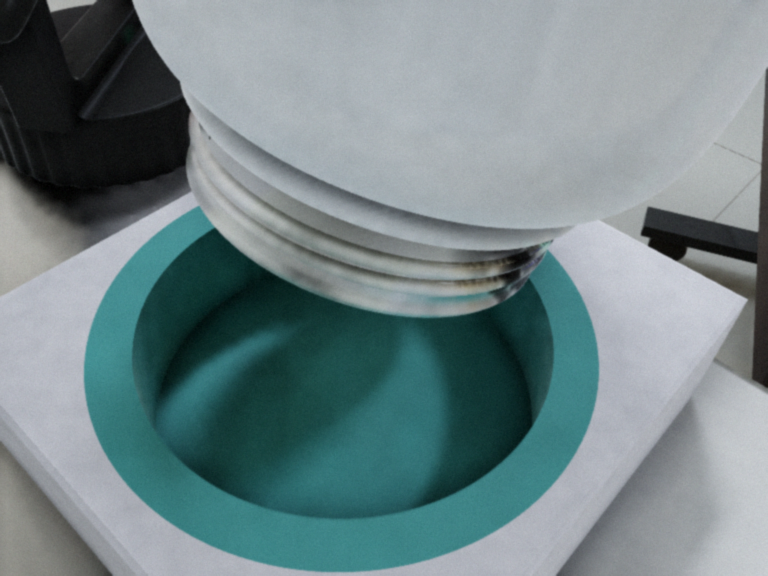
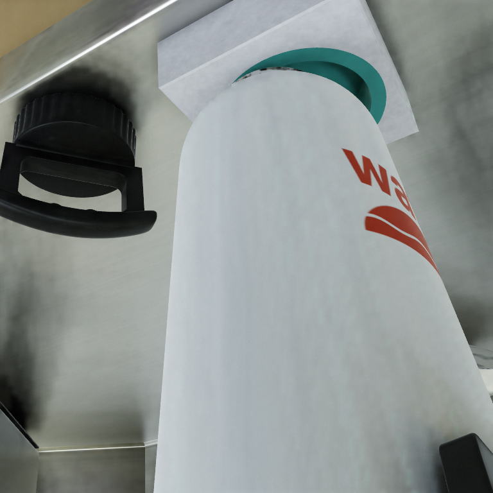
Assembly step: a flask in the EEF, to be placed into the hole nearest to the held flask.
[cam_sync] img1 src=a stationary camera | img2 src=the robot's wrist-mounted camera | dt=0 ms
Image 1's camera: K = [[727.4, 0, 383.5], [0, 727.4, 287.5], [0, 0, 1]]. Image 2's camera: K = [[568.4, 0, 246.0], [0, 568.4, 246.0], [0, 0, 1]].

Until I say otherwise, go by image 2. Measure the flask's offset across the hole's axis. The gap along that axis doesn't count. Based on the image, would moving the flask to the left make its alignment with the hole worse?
Yes
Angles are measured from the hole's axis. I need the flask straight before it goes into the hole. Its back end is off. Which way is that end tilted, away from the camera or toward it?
Toward the camera.
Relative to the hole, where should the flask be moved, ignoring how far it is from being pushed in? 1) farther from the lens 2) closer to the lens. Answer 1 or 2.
1
